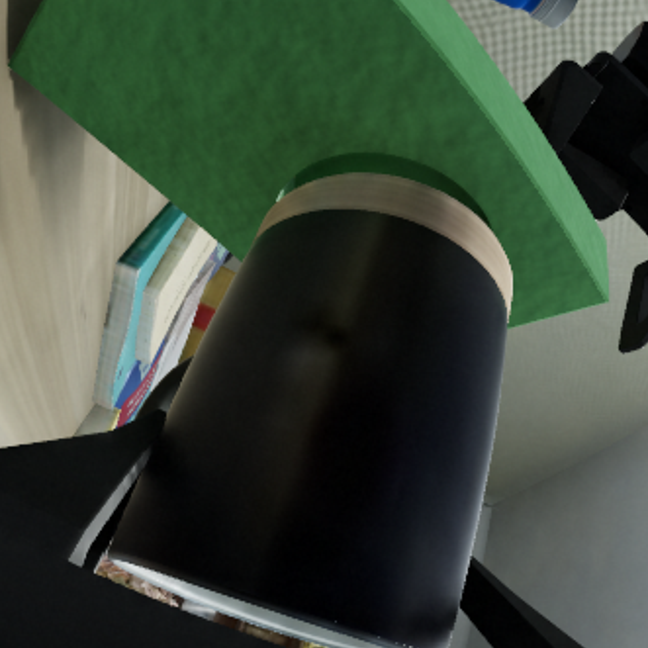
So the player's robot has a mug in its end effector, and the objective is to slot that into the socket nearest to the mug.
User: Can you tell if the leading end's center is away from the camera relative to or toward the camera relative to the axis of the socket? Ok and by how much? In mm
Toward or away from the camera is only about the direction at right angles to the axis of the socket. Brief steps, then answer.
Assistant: Leading end at x=383, y=268, socket at x=381, y=246
Gap along the axis ≈ 27.3 mm
Pushed straight in, it lands at x=401, y=210
Its miss has a component of 39.7 px toward the camera
Scale that way ≈ 2.09 px/mm
Offset = 39.7 / 2.09 = 19.0 mm
=> 19.0 mm toward
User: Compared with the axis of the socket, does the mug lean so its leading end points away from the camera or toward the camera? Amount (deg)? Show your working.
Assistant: If it were straight, the mug would be seen about 48° from end-on
It's seen about 50° from end-on
Its tail end leans 50 - 48 = 2° away from the camera, so its leading end points toward the camera
=> 2 degrees toward
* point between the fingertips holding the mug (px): x=299, y=495
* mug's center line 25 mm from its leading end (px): x=363, y=335
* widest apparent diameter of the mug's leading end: 250 px
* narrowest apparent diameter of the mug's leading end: 164 px
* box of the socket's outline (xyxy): [273, 152, 496, 319]
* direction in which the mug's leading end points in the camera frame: [0.30, -0.83, 0.47]
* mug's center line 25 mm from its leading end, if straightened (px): x=363, y=333
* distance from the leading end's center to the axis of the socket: 19.2 mm
